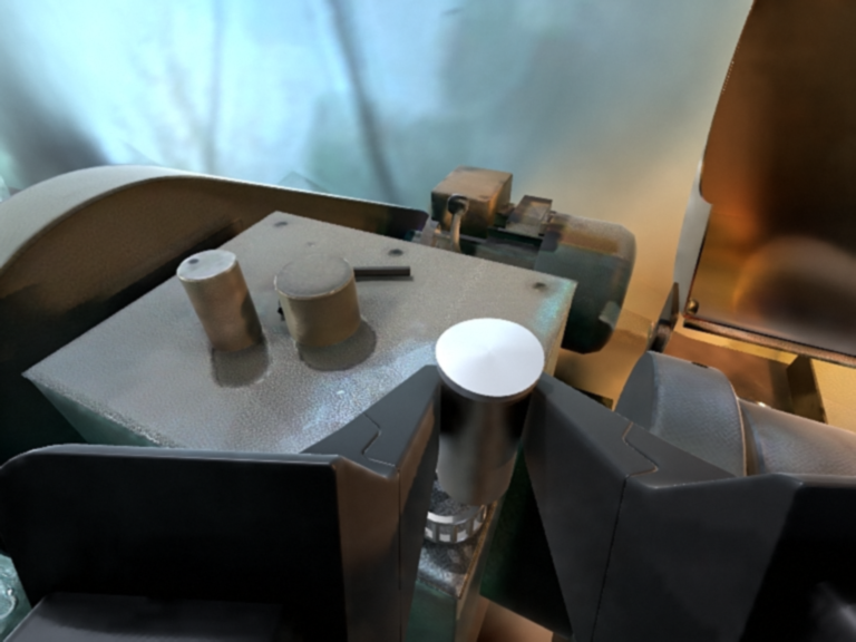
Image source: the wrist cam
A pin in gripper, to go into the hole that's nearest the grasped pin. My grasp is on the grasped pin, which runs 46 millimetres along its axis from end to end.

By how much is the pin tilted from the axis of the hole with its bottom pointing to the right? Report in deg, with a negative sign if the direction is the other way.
-1.3
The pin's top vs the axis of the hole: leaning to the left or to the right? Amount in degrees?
right, 1.3°
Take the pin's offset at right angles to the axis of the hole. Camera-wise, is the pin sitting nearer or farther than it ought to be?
nearer
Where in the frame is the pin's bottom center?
(473, 471)
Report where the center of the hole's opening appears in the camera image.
(446, 482)
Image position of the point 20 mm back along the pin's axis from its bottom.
(479, 427)
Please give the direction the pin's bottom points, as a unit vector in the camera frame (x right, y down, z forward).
[0.00, 0.75, 0.66]
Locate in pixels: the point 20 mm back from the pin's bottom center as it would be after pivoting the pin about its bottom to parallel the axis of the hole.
(477, 426)
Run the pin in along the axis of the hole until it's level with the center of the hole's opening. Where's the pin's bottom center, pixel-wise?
(471, 492)
